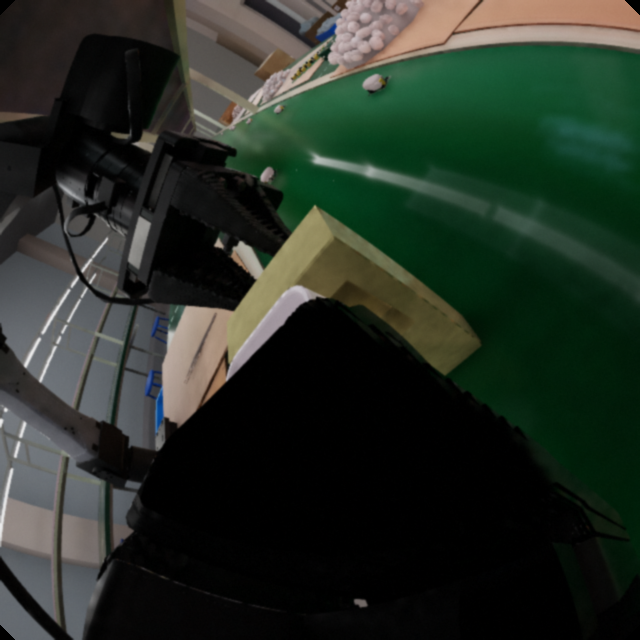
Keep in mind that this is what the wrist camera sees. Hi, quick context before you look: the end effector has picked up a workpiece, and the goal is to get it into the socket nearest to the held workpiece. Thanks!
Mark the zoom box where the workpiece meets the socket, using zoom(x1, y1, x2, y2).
zoom(90, 90, 480, 480)
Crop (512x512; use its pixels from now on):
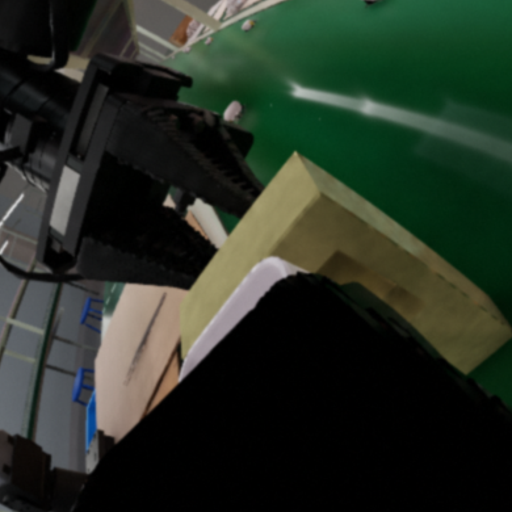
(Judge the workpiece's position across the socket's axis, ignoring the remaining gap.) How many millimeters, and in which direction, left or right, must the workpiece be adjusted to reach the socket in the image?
13.2 mm, right
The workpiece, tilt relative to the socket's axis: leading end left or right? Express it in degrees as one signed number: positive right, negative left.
0
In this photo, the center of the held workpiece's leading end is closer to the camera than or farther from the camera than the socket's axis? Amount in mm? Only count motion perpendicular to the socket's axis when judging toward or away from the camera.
20.4 mm closer
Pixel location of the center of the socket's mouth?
[337, 329]
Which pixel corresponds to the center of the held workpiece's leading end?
[289, 335]
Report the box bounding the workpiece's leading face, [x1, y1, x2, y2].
[183, 253, 389, 390]
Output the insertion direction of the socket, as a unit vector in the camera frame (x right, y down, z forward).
[-0.24, -0.68, 0.69]
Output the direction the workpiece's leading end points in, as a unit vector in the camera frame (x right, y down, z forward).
[-0.24, -0.68, 0.69]
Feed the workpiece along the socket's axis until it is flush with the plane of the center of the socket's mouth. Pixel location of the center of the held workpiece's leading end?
[279, 301]
